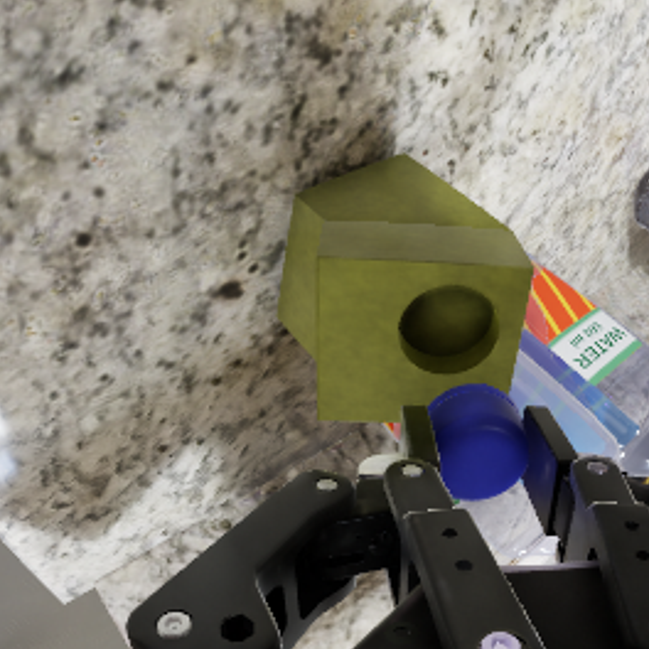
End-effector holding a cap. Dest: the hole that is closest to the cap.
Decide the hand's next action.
Tilt the cap's tail end 4 deg farther from the camera, pivoting on its leading end. Move the cap 18.3 mm closer to the camera. Then guide it straight in.

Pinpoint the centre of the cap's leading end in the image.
(470, 427)

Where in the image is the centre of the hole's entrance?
(449, 331)

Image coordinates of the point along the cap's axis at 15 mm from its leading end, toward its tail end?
(477, 458)

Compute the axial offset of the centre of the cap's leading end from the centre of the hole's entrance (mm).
26.1 mm

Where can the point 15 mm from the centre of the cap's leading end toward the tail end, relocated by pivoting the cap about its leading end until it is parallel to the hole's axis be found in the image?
(477, 461)

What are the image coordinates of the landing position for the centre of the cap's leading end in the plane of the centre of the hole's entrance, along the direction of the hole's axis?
(459, 377)

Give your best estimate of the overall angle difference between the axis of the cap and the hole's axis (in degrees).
4 deg
